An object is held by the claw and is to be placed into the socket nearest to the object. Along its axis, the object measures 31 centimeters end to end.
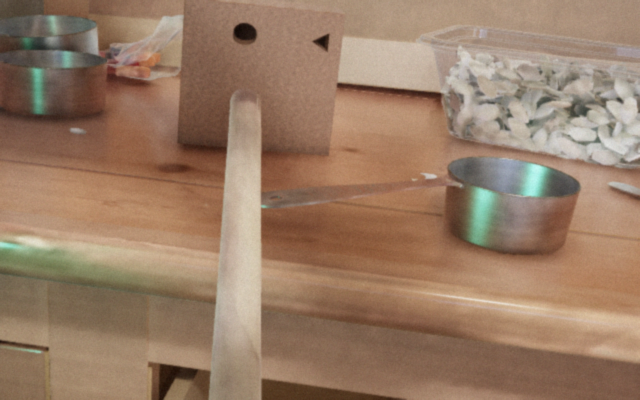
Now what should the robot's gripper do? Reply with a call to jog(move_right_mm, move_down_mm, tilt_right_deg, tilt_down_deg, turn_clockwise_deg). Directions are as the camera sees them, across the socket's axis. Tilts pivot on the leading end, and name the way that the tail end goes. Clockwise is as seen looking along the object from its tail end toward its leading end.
jog(-2.7, -4.6, 0, -17, 0)
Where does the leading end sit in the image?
(245, 98)
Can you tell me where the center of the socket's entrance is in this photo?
(244, 34)
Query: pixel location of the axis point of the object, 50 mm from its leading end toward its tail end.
(243, 170)
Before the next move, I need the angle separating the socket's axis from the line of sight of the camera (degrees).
7°
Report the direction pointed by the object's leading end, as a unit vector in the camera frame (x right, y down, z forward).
[-0.06, -0.59, 0.81]
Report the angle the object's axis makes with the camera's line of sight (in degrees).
29°
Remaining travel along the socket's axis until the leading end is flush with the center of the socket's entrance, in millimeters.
Unclear when looking along the axis: about 119 to 165 mm. A look from the side would help.
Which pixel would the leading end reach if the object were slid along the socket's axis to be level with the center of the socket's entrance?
(249, 42)
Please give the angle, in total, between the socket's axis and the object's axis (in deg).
17°
